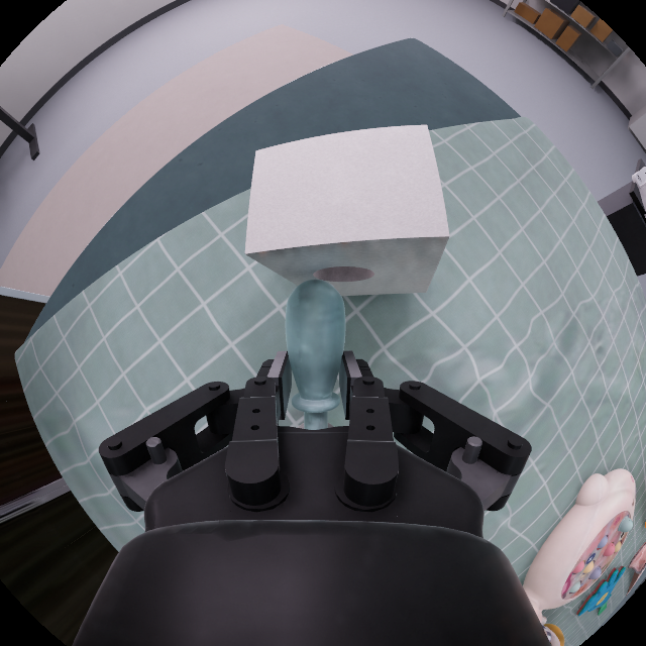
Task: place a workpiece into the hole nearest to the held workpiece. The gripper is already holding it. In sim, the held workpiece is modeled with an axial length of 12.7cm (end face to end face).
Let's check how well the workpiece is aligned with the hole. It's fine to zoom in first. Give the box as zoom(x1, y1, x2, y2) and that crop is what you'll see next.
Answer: zoom(190, 240, 470, 520)
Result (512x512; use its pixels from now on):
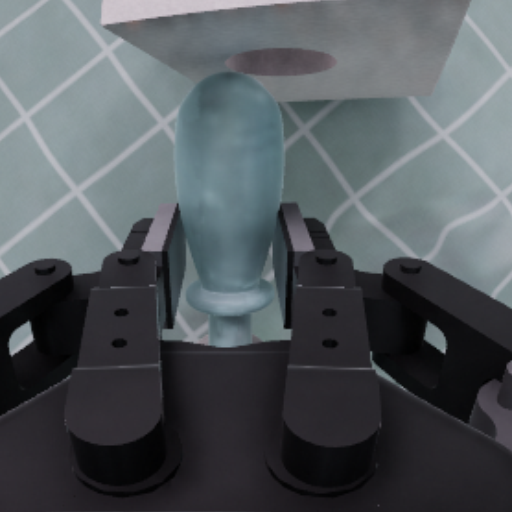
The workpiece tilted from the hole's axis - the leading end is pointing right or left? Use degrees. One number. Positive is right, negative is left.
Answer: 0.3
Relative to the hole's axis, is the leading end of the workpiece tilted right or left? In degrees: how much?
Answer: Right, 0.3°
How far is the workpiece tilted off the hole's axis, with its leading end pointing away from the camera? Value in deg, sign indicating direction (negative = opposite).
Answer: -8.8
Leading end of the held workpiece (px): (229, 71)
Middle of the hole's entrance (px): (281, 63)
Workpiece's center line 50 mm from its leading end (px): (229, 243)
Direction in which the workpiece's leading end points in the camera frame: [0.00, -1.00, -0.06]
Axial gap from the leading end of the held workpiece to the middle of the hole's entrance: 2 mm
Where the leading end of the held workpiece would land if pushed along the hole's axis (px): (229, 63)
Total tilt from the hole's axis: 8.8°
